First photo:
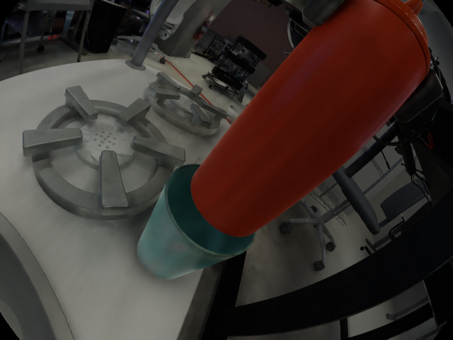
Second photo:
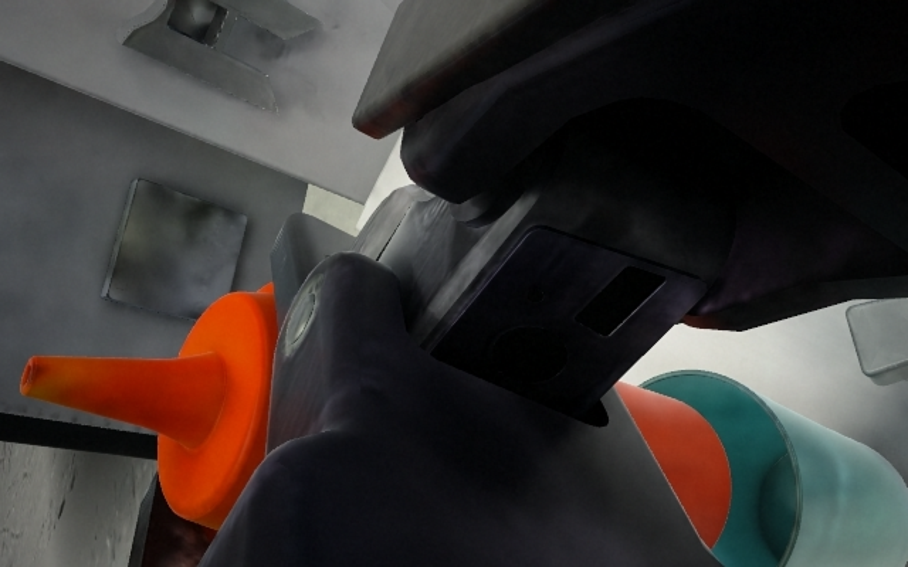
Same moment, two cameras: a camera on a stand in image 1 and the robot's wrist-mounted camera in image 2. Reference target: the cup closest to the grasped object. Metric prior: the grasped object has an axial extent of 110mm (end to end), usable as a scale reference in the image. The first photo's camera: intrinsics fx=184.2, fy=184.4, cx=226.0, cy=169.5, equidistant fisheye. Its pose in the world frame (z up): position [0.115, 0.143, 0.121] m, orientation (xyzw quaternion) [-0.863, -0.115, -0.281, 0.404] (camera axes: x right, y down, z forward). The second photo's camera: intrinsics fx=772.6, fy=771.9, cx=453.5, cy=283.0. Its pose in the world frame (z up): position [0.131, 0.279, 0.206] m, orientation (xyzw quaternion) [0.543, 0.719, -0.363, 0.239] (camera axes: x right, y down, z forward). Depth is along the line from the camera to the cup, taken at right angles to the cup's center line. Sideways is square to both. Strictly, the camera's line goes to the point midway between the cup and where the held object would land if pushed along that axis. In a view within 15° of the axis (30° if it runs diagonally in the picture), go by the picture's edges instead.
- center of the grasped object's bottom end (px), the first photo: [227, 199]
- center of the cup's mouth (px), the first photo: [216, 204]
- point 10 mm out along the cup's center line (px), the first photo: [229, 191]
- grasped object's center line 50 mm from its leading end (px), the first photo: [322, 105]
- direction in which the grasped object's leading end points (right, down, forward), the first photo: [-0.57, 0.63, 0.52]
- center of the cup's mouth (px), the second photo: [681, 488]
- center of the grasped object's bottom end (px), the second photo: [651, 484]
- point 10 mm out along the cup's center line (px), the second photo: [651, 483]
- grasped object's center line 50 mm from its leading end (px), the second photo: [459, 448]
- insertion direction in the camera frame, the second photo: [0.74, 0.26, 0.62]
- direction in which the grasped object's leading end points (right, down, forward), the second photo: [0.74, 0.27, 0.62]
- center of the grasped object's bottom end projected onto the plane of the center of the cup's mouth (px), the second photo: [672, 488]
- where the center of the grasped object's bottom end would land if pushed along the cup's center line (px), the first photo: [217, 208]
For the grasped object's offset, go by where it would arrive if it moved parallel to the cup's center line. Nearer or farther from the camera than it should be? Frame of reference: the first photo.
nearer
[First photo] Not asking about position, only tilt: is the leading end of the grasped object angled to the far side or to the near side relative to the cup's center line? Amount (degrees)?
far side, 1°
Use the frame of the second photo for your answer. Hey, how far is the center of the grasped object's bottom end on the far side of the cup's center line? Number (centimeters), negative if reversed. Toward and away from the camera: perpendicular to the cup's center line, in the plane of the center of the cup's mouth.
+0.2
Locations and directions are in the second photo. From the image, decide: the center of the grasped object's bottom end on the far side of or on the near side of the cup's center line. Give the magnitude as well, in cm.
far side, 0.2 cm
